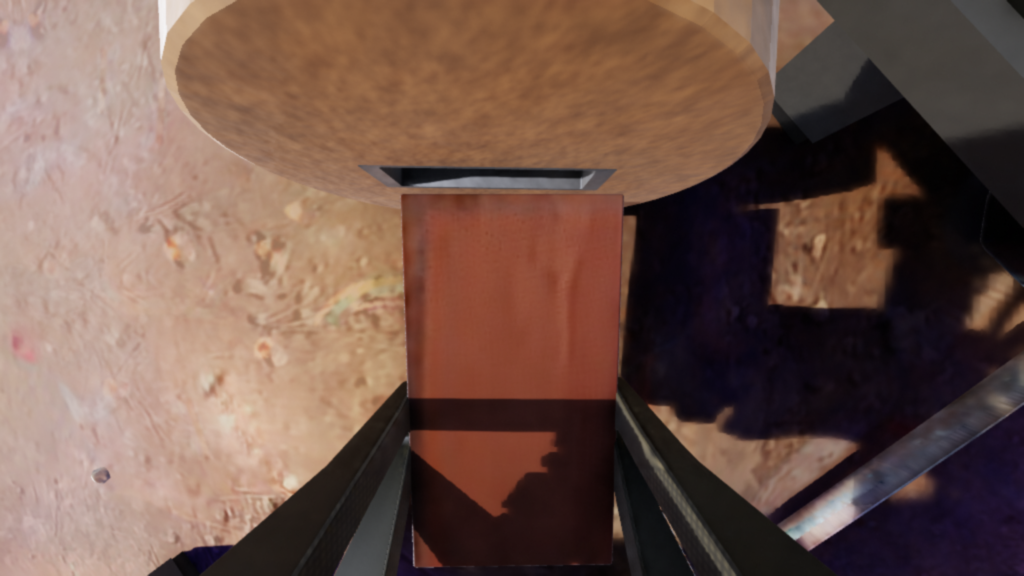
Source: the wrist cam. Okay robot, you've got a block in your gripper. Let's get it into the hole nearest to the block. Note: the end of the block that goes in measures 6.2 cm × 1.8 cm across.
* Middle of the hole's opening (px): x=490, y=179
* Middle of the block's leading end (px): x=512, y=199
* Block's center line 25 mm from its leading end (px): x=512, y=281
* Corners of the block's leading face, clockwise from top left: x=399, y=193, x=624, y=193, x=604, y=204, x=418, y=205
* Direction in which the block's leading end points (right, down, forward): [0.00, -1.00, -0.10]
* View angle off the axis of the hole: 73.0 deg
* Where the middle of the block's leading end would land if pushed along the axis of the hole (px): x=512, y=175

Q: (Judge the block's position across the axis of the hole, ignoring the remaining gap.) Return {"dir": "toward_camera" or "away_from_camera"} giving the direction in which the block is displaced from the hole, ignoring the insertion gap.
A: {"dir": "toward_camera"}

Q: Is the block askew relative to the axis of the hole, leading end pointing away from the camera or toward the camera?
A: Toward

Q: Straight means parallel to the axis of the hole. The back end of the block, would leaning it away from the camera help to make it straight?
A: No

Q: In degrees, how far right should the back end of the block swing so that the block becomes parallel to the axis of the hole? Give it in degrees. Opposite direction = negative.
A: -1.1

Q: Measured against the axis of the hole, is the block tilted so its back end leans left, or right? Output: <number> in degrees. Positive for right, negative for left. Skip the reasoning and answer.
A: 1.1
